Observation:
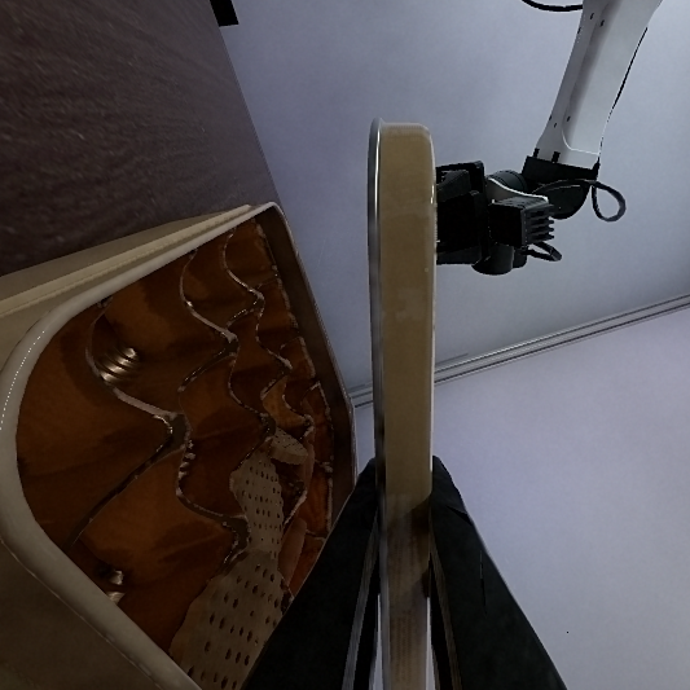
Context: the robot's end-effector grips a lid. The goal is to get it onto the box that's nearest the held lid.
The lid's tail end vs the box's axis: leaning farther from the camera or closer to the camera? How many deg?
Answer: 1° closer

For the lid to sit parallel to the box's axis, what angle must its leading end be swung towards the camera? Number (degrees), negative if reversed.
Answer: 1

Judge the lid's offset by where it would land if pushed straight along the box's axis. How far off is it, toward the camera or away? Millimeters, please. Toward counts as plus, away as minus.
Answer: -5.9 mm

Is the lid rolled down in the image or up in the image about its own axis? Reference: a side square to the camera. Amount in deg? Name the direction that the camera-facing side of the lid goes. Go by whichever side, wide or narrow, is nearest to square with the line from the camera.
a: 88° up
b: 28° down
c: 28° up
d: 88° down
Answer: b

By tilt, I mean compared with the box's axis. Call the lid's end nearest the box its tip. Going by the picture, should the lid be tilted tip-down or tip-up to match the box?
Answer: tip-down

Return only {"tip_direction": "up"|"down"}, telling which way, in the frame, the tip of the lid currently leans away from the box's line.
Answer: {"tip_direction": "up"}

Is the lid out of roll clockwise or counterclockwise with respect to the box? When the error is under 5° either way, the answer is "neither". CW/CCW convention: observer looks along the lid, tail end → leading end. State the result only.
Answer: Clockwise

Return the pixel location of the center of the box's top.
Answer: (309, 414)

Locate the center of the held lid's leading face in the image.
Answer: (390, 352)

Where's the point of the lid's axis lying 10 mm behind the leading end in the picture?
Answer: (410, 352)

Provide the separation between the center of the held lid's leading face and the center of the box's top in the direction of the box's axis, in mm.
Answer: 43.2

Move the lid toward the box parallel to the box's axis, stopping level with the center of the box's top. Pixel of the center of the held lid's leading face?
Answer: (306, 376)

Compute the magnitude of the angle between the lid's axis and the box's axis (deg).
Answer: 15
